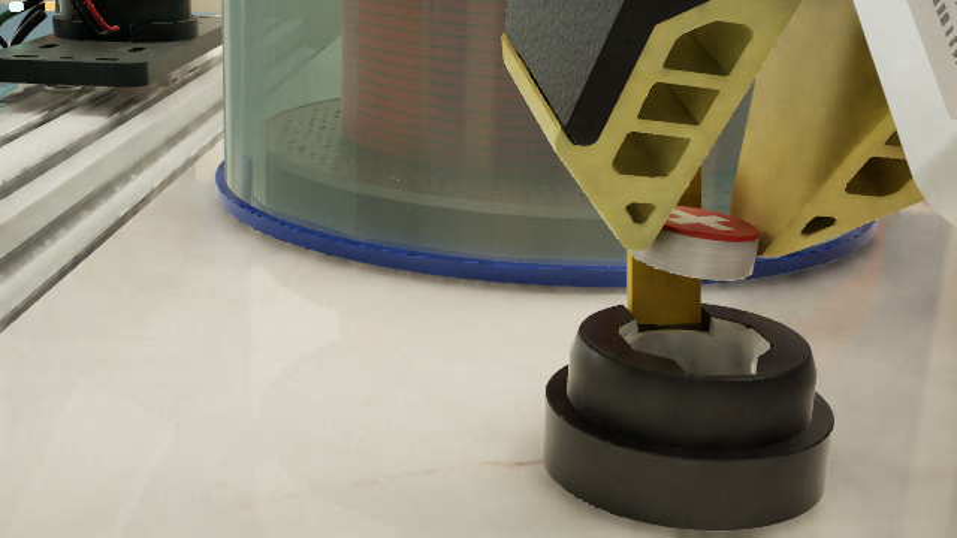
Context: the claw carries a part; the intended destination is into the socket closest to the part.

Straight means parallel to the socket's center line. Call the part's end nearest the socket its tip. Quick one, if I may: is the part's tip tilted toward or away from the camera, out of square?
Toward
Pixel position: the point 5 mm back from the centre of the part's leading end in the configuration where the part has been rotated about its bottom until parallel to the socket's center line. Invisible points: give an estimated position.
(692, 235)
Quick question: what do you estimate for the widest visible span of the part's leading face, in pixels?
125
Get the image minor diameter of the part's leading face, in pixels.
27
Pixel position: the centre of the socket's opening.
(697, 340)
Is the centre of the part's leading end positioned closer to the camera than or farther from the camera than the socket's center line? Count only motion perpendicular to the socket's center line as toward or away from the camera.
Farther
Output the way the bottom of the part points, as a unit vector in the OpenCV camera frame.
[-0.14, 0.96, 0.25]
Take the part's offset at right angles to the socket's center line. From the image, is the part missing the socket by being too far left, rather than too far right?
Yes
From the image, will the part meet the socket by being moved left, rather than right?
No
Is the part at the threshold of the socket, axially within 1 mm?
No
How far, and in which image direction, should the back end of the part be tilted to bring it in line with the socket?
5° to the left
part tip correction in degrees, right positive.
5
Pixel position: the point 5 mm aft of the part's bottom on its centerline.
(695, 235)
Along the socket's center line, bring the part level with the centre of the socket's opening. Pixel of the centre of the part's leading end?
(683, 331)
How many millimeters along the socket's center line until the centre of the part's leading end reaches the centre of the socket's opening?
13 mm
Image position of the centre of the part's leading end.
(690, 262)
